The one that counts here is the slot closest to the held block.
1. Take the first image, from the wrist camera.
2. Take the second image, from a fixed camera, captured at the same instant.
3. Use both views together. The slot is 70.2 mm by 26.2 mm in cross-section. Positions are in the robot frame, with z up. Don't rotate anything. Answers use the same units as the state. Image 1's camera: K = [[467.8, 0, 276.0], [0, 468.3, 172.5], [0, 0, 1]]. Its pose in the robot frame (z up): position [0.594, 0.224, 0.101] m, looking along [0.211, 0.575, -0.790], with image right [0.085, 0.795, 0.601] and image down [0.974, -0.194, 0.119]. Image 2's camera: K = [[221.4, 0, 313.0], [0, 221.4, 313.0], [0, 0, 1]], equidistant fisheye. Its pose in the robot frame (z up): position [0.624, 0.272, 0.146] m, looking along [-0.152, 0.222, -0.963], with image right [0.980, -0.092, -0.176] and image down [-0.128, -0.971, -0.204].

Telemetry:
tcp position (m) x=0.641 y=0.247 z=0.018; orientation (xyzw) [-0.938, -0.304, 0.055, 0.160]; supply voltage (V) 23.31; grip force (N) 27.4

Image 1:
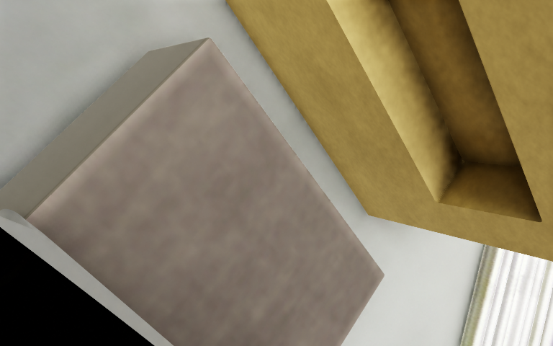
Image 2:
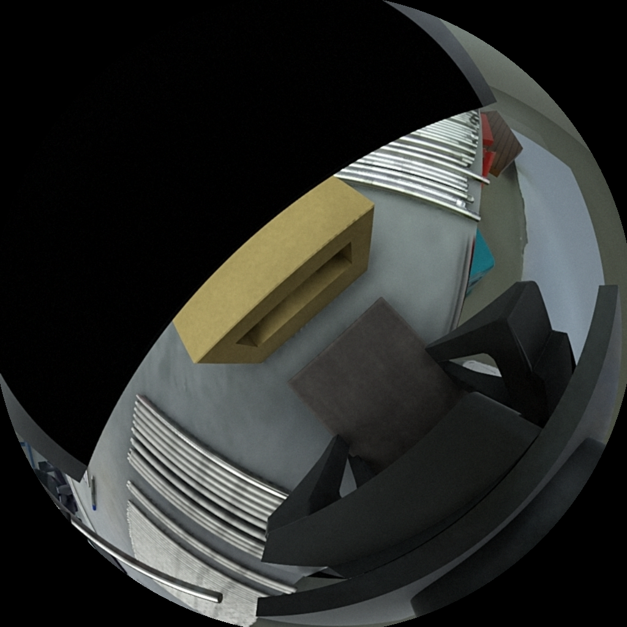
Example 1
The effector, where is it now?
x=0.641 y=0.247 z=0.018

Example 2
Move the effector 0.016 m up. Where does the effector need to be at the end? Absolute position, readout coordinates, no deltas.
x=0.641 y=0.247 z=0.034
